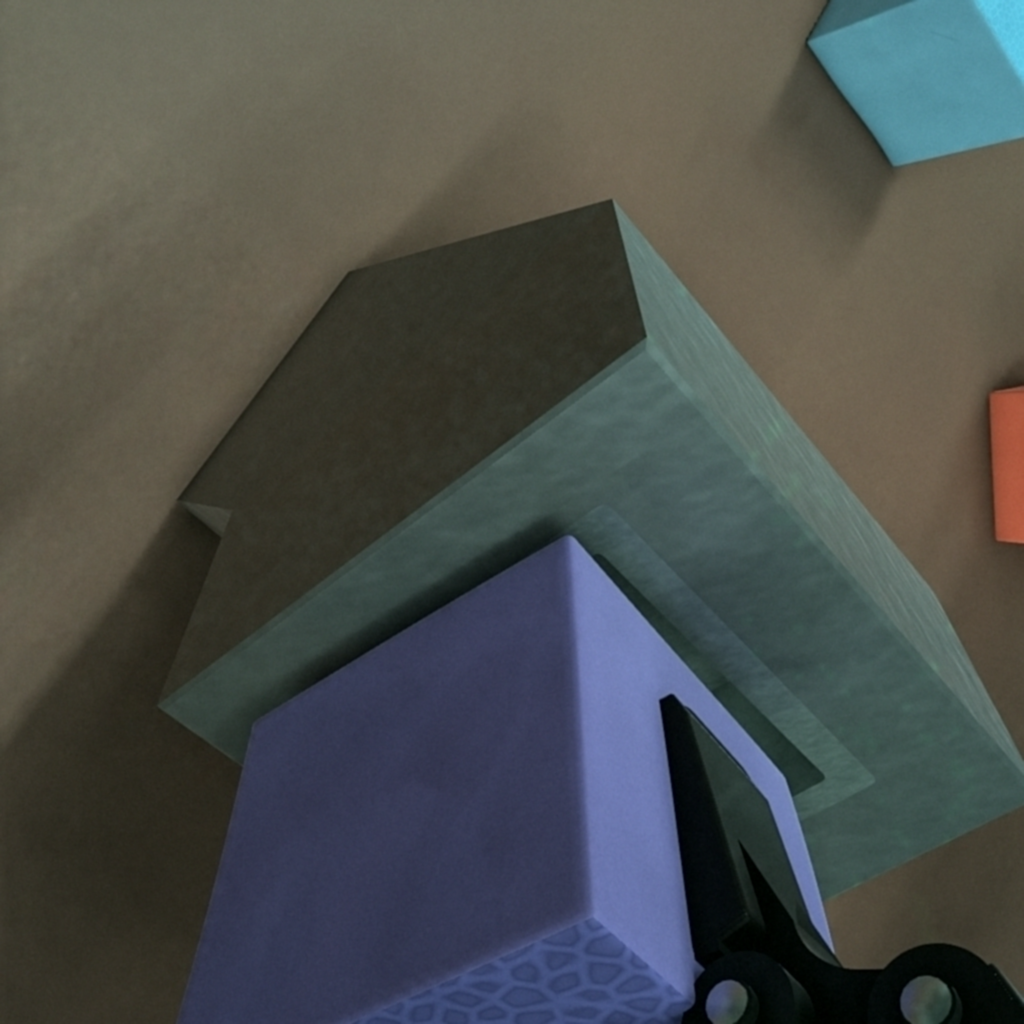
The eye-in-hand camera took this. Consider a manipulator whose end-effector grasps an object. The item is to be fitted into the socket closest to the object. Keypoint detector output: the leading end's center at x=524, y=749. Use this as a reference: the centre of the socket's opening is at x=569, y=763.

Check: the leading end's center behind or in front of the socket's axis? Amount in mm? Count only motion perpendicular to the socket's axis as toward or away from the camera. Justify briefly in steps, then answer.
Leading end at x=524, y=749, socket at x=569, y=763
Gap along the axis ≈ 7.3 mm
Pushed straight in, it lands at x=524, y=716
Its miss has a component of 48.4 px toward the viewer
Scale that way ≈ 4.32 px/mm
Offset = 48.4 / 4.32 = 11.2 mm
Answer: in front, 11.2 mm

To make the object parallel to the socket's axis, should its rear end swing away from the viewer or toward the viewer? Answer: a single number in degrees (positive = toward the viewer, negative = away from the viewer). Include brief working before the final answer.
If it were straight, the object would be seen about 46° from end-on
It's seen about 47° from end-on
Its rear end leans 47 - 46 = 1° away from the viewer, so its leading end points toward the viewer
Answer: 1

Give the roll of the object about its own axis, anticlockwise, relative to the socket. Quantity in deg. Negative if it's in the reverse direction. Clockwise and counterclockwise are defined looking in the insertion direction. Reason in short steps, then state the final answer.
Across its leading end, its midline runs from x=379, y=824 to x=687, y=664
Matched to the socket, that would run from x=388, y=831 to x=680, y=655
So it's rolled about 4° clockwise
Answer: -4

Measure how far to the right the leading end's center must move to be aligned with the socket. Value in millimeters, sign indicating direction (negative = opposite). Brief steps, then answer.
Leading end at x=524, y=749, socket at x=569, y=763
Gap along the axis ≈ 7.3 mm
Pushed straight in, it lands at x=524, y=716
Its miss has a component of 43.6 px to the left
Scale that way ≈ 6.01 px/mm
Offset = 43.6 / 6.01 = 7.3 mm
Answer: 7.3
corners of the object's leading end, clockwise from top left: x=250, y=719, x=569, y=529, x=788, y=777, x=491, y=915
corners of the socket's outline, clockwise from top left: x=305, y=749, x=598, y=550, x=827, y=778, x=546, y=927
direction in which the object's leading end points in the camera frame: [0.00, -0.56, 0.83]
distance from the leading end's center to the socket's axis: 13.3 mm
